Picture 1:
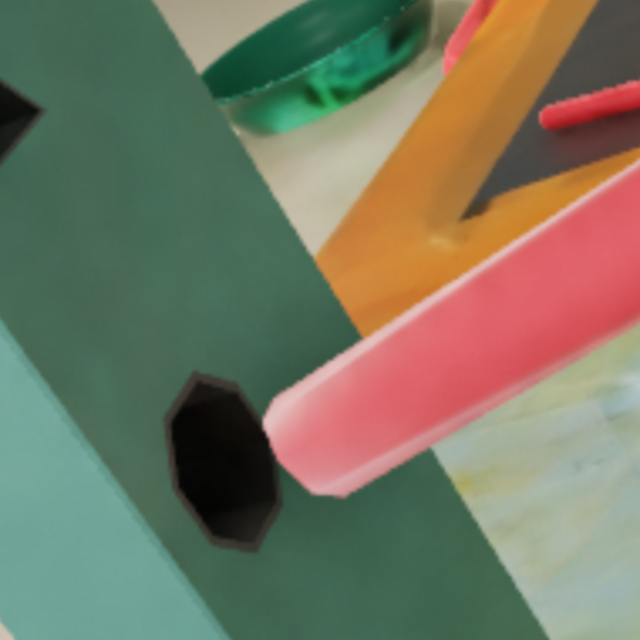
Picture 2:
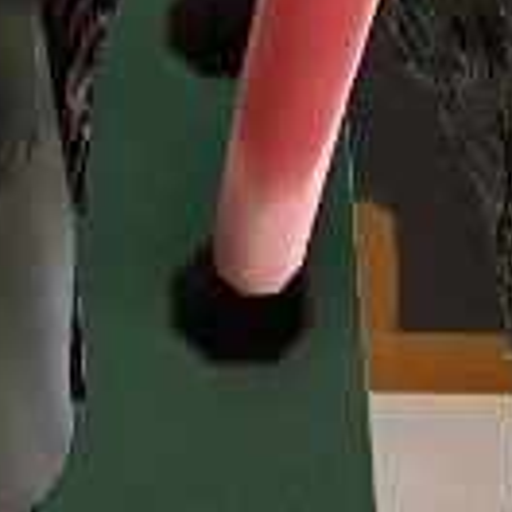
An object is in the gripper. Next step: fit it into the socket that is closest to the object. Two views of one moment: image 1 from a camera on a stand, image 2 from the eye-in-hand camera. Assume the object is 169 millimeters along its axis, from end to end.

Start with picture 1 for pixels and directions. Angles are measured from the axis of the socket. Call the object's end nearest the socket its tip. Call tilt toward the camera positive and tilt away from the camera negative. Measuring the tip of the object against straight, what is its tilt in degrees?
-7°

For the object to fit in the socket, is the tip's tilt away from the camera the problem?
Yes

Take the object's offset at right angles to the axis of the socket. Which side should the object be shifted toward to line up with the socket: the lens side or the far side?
the far side

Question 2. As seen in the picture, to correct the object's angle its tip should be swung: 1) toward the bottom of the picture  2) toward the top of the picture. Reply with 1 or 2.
2

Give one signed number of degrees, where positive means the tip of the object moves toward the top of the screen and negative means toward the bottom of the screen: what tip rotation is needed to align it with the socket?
14

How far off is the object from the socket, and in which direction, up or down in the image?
0.7 mm down
